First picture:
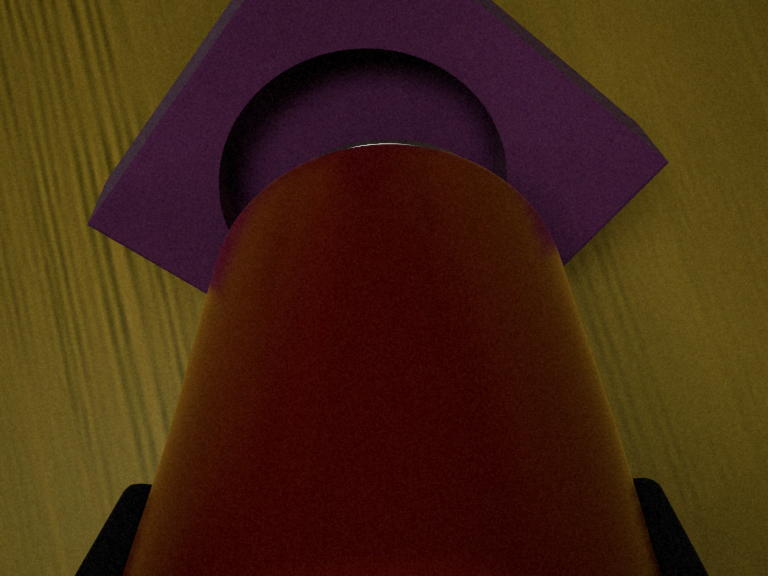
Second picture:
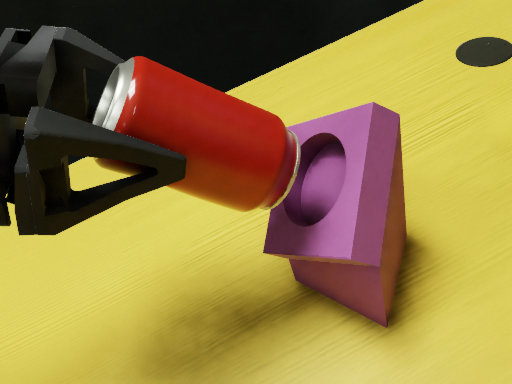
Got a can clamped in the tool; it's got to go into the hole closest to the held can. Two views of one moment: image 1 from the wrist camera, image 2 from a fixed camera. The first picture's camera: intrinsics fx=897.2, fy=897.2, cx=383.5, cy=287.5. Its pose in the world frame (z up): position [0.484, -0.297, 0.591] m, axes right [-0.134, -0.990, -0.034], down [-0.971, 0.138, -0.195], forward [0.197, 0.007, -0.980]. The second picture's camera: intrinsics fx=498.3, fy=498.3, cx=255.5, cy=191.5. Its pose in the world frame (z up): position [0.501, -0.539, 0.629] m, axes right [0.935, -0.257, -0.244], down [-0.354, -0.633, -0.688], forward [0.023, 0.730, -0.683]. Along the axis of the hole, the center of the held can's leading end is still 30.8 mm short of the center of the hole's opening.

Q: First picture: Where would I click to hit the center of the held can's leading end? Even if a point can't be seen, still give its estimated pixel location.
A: (387, 259)
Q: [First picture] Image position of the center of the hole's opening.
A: (364, 190)
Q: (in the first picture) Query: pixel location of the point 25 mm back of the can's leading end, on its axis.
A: (387, 331)
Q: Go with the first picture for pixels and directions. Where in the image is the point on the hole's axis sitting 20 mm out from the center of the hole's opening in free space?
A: (369, 232)
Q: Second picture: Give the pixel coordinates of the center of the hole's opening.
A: (312, 179)
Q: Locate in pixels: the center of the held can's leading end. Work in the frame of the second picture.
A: (276, 170)
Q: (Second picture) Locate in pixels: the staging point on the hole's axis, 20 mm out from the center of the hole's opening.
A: (289, 171)
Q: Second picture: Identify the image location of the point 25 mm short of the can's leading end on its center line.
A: (243, 157)
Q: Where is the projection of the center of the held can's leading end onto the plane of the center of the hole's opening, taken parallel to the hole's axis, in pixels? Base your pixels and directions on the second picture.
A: (313, 182)
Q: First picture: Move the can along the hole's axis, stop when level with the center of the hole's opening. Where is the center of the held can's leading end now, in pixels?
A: (377, 191)
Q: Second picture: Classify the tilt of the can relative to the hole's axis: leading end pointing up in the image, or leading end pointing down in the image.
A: down
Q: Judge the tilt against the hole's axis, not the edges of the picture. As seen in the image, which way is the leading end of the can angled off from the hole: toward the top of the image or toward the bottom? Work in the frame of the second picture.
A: bottom
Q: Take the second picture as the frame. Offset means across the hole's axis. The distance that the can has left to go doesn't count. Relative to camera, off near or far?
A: Near
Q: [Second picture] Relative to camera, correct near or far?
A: Far
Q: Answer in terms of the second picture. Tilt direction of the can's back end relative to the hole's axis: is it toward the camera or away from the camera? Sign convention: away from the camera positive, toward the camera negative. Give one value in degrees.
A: 4
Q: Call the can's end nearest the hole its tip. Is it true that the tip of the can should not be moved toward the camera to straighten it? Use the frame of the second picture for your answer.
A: Yes
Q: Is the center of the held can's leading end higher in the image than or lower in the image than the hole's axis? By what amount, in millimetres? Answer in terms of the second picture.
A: 2 mm lower
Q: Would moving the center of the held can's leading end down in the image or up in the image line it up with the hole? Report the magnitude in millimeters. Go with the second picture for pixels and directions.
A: 2 mm up
